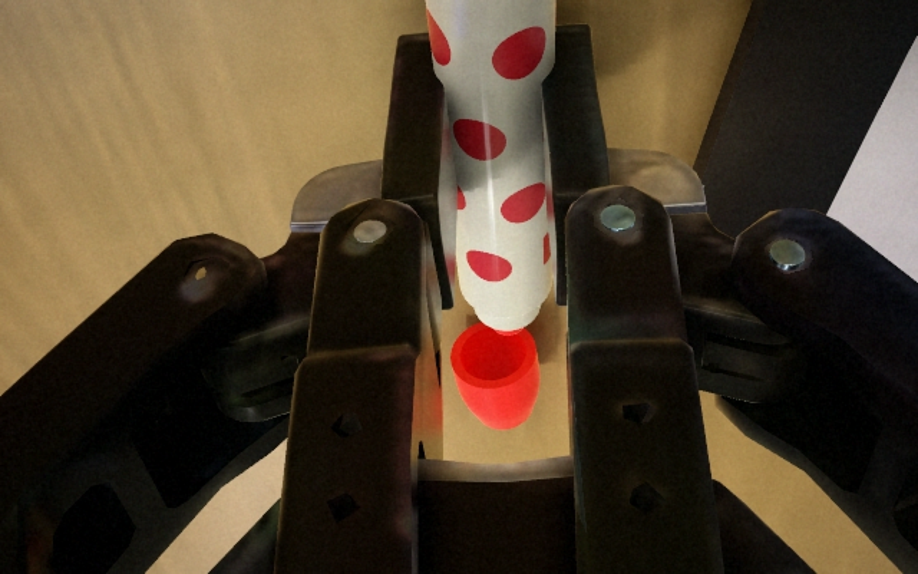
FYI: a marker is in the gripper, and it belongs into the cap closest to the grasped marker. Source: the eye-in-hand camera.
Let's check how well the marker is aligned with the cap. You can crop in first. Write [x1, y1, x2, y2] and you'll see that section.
[420, 120, 740, 440]
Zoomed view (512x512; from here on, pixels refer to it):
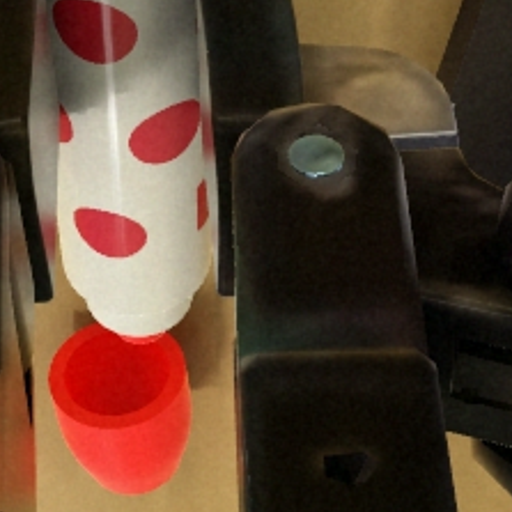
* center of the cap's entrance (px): (116, 372)
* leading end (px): (141, 325)
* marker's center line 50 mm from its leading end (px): (125, 46)
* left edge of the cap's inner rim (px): (63, 382)
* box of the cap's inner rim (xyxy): [64, 330, 168, 415]
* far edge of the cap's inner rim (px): (108, 331)
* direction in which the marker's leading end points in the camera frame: [0.07, 0.56, 0.82]
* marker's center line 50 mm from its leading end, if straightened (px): (79, 8)
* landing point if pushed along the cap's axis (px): (151, 378)
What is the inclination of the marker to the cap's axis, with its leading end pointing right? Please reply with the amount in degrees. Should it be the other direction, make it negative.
-4
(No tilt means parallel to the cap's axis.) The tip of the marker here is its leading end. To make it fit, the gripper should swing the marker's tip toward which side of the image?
Right
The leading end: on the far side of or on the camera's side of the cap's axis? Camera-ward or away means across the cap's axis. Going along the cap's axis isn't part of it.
camera's side
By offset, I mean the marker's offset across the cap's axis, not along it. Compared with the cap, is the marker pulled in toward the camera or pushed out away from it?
Pulled in
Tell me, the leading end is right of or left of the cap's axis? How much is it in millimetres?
right, 4.1 mm
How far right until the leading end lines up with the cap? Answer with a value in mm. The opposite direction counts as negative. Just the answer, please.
-4.1
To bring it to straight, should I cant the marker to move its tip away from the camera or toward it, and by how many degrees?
Tip toward the camera, 7°
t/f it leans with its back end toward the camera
true
